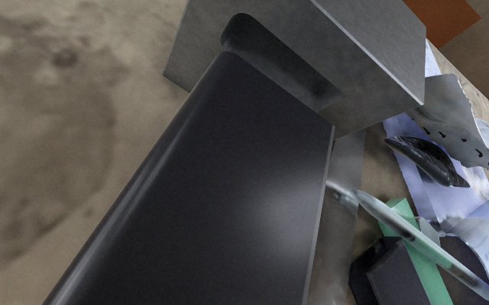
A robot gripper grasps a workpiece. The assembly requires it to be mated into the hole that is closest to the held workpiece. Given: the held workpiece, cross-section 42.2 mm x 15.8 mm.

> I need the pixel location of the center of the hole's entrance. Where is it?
x=280, y=69
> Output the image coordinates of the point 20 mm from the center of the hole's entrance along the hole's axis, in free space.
x=260, y=114
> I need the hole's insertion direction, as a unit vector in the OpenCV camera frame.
[0.36, -0.82, 0.46]
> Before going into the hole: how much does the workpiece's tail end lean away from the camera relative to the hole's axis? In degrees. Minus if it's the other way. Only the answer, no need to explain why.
-6.6
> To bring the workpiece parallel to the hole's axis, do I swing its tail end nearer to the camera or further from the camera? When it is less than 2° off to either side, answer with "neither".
further
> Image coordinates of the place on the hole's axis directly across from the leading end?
x=269, y=95
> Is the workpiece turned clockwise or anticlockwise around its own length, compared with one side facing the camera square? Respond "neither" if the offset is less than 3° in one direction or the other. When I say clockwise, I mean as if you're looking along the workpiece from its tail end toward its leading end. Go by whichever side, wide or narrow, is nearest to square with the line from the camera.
clockwise
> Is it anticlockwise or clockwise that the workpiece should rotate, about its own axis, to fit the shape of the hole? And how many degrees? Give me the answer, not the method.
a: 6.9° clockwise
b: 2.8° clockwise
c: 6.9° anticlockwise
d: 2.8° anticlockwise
b
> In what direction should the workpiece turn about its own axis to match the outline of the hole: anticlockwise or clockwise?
clockwise
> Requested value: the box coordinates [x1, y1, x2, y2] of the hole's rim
[215, 4, 346, 116]
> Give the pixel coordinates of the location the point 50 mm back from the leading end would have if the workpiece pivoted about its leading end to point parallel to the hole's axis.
x=200, y=260
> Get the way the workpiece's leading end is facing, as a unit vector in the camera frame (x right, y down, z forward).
[0.32, -0.77, 0.56]
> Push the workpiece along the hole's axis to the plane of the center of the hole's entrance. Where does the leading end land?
x=278, y=78
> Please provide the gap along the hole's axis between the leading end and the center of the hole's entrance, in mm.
11.8 mm
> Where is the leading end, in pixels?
x=268, y=102
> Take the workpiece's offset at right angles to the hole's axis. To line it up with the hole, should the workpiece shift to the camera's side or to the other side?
the camera's side
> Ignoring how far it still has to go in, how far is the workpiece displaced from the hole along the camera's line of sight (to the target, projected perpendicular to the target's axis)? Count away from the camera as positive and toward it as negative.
+3.6 mm
